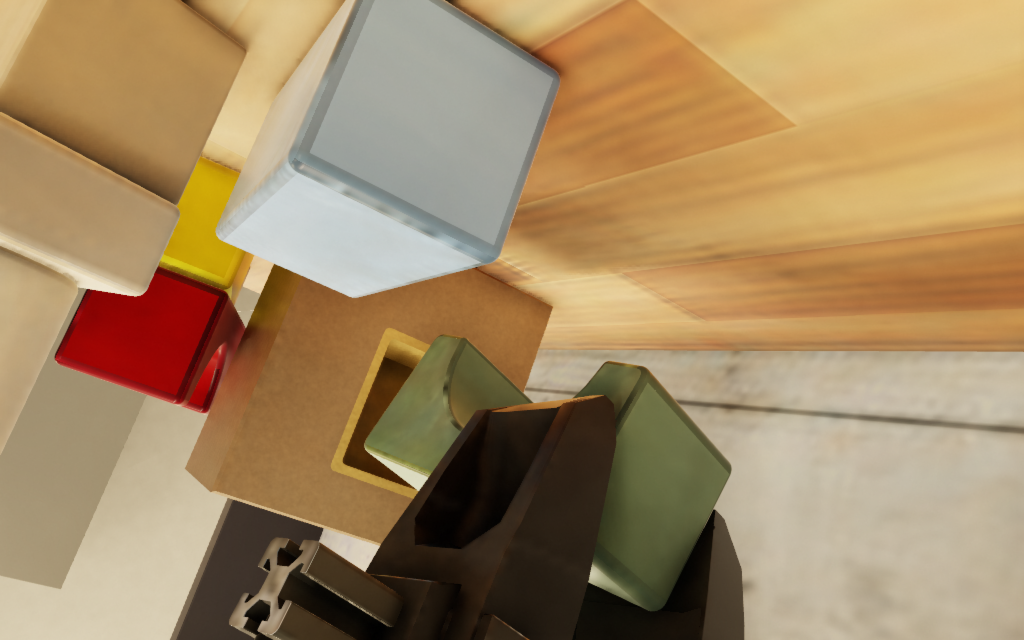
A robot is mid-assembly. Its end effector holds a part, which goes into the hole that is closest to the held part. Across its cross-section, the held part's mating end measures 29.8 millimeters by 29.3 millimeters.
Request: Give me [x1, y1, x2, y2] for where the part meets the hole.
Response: [240, 30, 850, 640]
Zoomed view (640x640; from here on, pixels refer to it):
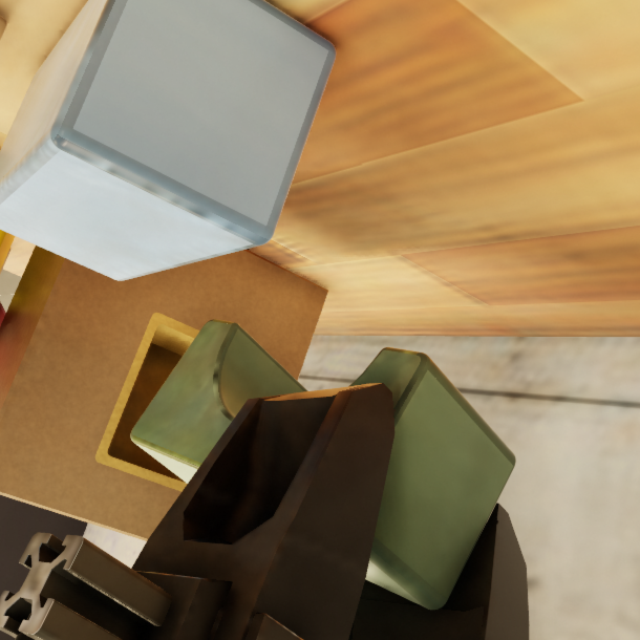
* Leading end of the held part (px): (215, 415)
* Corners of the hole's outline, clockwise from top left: (157, 322), (273, 373), (229, 498), (106, 454)
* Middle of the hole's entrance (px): (194, 411)

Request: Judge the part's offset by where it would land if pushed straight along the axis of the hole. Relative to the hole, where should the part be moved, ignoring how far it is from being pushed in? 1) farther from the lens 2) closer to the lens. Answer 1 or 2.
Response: 1

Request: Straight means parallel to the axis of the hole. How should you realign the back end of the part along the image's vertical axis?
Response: Tilt it up

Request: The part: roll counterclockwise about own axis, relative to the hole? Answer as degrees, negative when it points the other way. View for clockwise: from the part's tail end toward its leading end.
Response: -14

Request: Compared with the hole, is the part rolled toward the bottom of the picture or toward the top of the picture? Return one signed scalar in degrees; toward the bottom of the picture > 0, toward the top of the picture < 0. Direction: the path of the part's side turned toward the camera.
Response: -14
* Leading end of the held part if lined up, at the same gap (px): (245, 419)

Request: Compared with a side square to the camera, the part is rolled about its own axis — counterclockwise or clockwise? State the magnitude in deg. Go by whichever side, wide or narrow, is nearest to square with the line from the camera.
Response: Clockwise, 19°
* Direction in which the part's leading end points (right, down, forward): [-0.62, -0.07, 0.78]
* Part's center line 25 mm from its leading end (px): (291, 439)
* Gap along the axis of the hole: 28.6 mm

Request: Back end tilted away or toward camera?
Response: away

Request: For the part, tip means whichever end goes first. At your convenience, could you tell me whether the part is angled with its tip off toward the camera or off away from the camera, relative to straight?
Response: Toward
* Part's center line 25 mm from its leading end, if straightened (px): (270, 424)
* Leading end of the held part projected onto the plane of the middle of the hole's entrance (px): (166, 408)
